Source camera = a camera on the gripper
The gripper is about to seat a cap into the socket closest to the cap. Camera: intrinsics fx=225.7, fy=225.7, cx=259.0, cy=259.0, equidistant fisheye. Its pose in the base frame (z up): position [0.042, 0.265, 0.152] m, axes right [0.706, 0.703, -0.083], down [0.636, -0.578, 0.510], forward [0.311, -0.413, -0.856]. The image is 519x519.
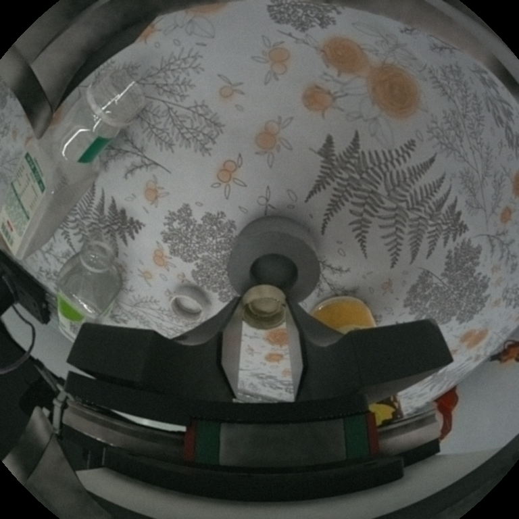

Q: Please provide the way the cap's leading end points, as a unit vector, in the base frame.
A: [-0.04, -0.04, -1.00]
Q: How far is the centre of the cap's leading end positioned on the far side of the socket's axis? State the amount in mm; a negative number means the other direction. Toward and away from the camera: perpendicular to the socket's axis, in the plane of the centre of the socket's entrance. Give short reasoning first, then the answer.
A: Leading end at (264, 301), socket at (273, 275)
Gap along the axis ≈ 5.5 mm
Pushed straight in, it lands at (265, 296)
Its miss has a component of 22.3 px to the far side
Scale that way ≈ 1.15 px/mm
Offset = 22.3 / 1.15 = 19.4 mm
Answer: 19.4
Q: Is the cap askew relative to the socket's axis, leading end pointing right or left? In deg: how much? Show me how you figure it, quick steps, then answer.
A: Leading end at (264, 301)
10 mm back along its center line: (264, 311)
If it were straight, that would be at (263, 311)
The difference has a component of 0.8 px right
At about 1.52 px/mm, that's 0.8 / 1.52 = 0.5 mm
Its back end leans asin(0.5 / 10) = 3° that way, so its leading end points left
Answer: 3° left
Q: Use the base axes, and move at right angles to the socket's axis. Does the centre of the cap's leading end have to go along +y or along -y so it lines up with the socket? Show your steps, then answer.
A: Move right ≈ 4.6 mm, along [0.73, 0.68, 0.00]
Move to the far side ≈ -19.4 mm, along [0.68, -0.73, 0.00]
y: 4.6 × 0.68 + -19.4 × -0.73 = 17.3 mm
Answer: +y
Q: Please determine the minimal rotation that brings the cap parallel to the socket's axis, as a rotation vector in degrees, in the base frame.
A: [2, -2, 0]
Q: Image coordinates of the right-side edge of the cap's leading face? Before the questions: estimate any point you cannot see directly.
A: (286, 302)
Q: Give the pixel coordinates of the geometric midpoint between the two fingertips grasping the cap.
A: (264, 294)
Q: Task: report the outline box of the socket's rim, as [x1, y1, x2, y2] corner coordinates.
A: [249, 253, 298, 293]
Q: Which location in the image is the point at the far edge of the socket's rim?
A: (271, 293)
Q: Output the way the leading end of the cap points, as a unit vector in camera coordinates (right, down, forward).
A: [0.03, -0.51, 0.86]
